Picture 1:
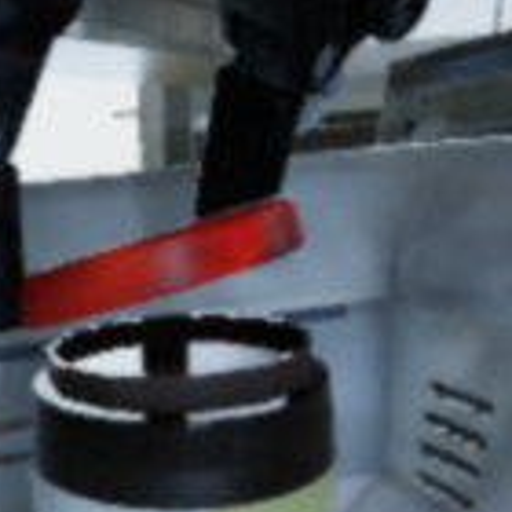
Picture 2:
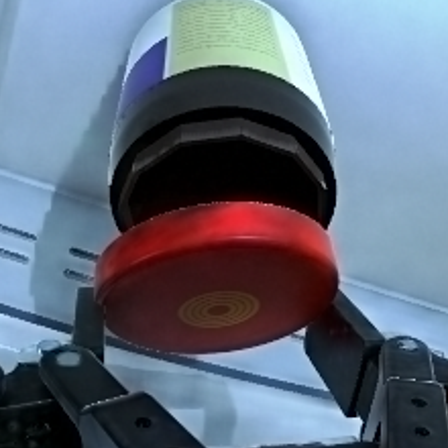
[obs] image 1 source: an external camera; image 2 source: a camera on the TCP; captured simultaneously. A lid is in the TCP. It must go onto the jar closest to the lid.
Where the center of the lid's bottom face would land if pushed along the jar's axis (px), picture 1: (158, 331)
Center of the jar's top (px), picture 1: (176, 338)
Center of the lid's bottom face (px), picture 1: (157, 287)
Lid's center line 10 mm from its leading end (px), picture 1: (145, 243)
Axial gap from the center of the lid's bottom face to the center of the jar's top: 10 mm
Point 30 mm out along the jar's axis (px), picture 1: (173, 193)
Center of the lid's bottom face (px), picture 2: (214, 273)
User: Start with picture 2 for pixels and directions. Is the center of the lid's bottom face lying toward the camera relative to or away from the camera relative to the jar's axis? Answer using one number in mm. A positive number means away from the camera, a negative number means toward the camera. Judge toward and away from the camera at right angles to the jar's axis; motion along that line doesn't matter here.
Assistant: 8
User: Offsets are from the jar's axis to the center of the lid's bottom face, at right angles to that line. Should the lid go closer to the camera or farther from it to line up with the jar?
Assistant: Closer
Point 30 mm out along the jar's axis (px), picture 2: (224, 312)
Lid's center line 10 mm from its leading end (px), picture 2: (218, 306)
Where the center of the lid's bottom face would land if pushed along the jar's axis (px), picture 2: (215, 246)
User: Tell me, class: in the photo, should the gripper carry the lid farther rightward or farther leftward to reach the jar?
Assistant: It should carry it farther rightward.
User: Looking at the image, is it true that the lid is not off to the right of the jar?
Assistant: Yes
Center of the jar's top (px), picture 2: (224, 224)
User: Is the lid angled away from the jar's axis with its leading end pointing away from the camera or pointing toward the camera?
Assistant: Toward
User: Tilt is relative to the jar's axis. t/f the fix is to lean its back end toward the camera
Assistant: true
